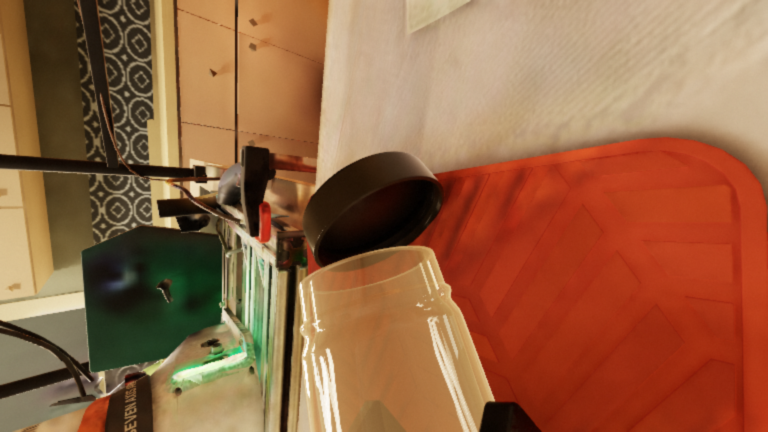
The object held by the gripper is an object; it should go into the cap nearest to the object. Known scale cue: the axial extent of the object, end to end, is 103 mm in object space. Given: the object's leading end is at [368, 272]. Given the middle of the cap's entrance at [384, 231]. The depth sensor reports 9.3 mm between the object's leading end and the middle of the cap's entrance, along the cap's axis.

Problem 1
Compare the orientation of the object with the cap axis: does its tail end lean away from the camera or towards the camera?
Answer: away
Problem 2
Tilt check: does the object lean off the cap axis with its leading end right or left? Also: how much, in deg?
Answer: 14 degrees right
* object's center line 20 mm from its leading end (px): [384, 337]
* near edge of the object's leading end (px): [351, 256]
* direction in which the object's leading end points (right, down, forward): [-0.26, -0.87, 0.41]
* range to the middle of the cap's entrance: 8.9 cm
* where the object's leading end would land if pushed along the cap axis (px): [357, 250]
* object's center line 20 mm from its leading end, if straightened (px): [399, 330]
